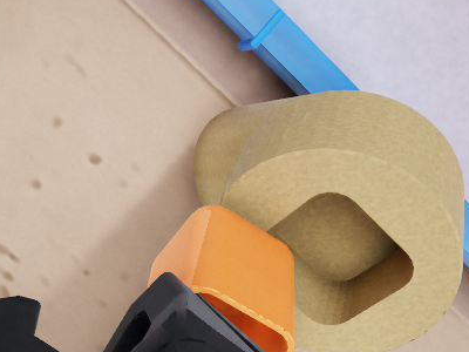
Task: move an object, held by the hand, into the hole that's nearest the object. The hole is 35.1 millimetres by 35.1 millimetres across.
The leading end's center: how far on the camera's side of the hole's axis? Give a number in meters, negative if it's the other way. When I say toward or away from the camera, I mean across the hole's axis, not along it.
-0.008
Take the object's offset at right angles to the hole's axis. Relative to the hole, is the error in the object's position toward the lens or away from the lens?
Away from the lens
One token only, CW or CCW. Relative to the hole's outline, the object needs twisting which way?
CW
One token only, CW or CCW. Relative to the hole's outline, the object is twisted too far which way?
CCW
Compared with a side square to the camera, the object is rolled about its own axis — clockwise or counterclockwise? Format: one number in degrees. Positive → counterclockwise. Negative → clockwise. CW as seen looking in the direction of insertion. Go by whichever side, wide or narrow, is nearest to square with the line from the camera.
-29
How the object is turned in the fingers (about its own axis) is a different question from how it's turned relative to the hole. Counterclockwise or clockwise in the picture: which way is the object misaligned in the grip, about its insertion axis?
counterclockwise
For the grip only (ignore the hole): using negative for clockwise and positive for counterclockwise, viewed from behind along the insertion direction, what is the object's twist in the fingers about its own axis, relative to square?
8°
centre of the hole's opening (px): (329, 262)
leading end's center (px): (222, 261)
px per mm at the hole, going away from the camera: 3.1
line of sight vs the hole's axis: 36°
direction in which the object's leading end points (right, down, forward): [0.12, -0.61, 0.78]
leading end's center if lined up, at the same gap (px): (327, 269)
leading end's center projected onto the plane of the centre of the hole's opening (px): (225, 254)
